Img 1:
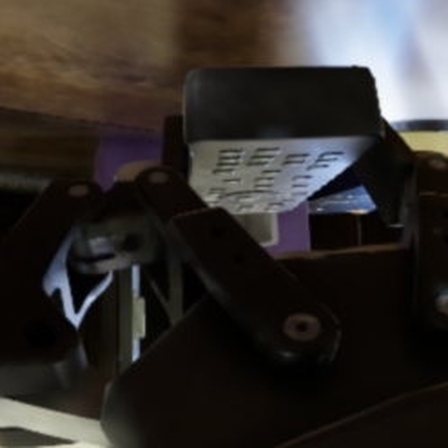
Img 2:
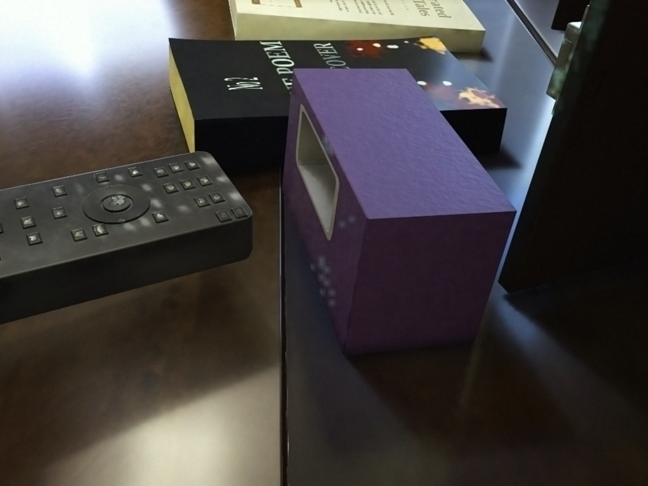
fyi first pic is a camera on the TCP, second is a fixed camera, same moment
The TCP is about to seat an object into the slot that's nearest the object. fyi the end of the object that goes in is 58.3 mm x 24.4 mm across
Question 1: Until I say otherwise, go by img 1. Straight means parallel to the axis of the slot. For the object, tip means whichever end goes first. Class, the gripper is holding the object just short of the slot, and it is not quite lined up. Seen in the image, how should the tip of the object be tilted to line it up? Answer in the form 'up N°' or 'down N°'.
up 7°
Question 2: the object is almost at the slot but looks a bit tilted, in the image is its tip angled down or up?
its tip is angled down.
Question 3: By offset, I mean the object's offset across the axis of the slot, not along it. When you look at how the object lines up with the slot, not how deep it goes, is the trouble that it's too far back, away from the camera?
No
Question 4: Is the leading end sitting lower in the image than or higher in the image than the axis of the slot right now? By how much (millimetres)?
Higher, 12.4 mm
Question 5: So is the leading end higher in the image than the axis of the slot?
Yes
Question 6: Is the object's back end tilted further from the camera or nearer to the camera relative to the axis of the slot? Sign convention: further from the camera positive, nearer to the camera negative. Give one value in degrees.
-12
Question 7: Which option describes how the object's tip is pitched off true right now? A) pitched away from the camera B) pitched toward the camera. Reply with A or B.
A
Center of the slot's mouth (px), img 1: (222, 220)
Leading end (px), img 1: (233, 193)
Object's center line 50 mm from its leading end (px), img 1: (247, 171)
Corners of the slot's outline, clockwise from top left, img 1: (169, 194), (270, 196), (272, 242), (170, 244)
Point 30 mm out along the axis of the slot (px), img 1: (240, 215)
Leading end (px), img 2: (231, 201)
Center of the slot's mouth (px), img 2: (314, 169)
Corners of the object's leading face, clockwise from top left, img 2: (209, 150), (255, 213), (255, 255), (211, 190)
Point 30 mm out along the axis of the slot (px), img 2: (249, 171)
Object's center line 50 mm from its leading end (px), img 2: (119, 226)
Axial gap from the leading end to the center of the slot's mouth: 38.6 mm
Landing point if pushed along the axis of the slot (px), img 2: (315, 197)
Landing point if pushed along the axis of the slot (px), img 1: (211, 201)
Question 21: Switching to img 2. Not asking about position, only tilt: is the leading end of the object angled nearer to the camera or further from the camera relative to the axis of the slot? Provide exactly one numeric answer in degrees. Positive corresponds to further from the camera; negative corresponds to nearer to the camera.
9
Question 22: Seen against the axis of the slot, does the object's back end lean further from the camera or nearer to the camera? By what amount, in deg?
Nearer, 9°
